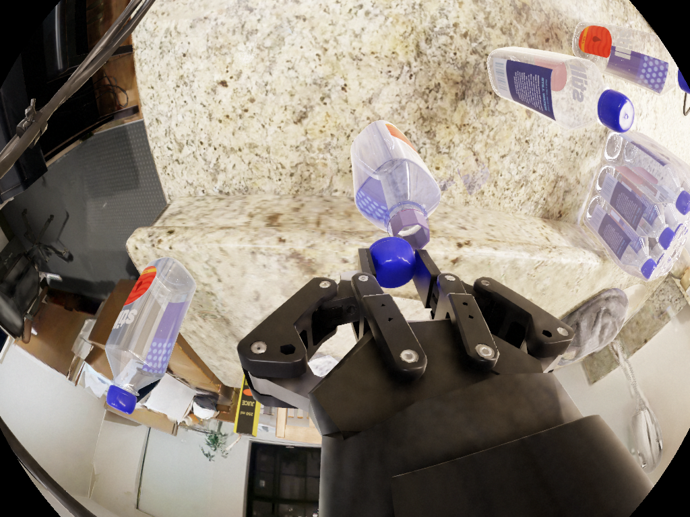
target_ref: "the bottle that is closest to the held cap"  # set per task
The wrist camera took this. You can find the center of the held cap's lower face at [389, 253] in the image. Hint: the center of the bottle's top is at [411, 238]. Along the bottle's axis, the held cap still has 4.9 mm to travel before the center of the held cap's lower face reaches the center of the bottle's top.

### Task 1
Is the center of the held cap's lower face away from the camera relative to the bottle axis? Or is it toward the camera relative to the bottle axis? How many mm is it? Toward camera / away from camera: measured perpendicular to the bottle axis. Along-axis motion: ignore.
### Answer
Away, 4 mm
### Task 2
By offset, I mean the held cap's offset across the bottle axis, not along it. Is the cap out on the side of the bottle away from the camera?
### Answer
Yes
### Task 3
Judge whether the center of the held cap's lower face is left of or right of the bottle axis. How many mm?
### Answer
Left, 17 mm
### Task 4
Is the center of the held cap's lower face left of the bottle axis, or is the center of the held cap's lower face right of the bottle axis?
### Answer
Left
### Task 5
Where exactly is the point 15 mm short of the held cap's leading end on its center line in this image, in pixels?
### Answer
[392, 269]
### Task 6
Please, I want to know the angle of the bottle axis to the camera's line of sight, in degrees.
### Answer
42°
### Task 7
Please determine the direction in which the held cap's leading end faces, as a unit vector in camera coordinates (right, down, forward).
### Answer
[-0.01, -0.69, 0.72]
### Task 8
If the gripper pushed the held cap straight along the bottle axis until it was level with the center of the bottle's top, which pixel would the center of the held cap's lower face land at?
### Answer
[388, 248]
